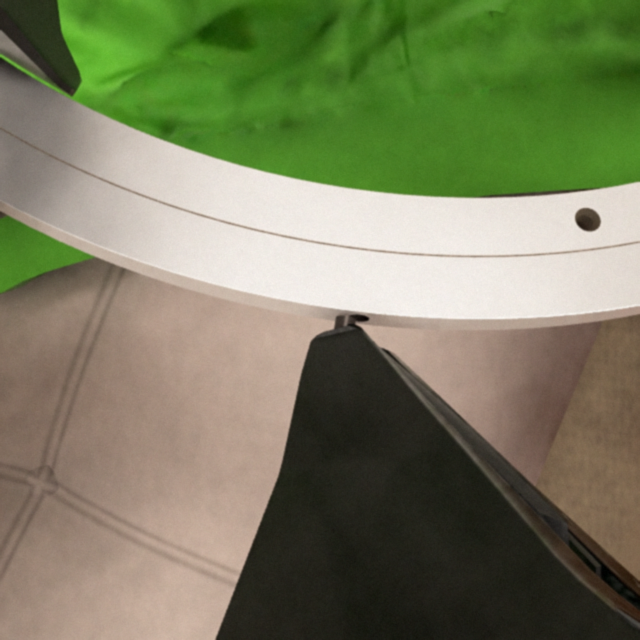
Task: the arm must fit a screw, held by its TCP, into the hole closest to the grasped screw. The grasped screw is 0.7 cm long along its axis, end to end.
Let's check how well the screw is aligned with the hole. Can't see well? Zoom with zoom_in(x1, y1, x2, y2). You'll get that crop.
zoom_in(300, 270, 400, 370)
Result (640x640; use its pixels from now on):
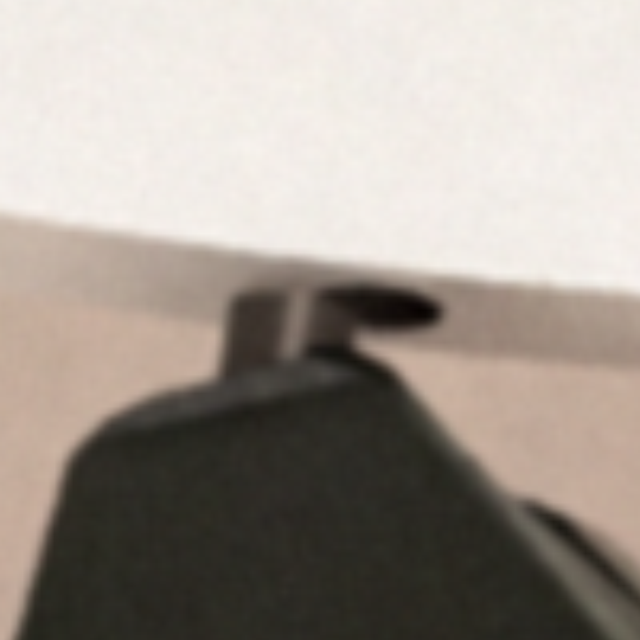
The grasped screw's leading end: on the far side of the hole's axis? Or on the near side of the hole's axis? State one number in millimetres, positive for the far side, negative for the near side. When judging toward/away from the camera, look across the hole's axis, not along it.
-2.2
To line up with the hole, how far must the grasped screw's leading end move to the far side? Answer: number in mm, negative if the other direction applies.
2.2
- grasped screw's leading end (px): (292, 313)
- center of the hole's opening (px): (376, 307)
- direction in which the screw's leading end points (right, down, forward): [0.13, -0.94, 0.32]
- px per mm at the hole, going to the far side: 10.4
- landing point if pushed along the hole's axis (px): (295, 277)
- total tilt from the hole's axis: 2 degrees
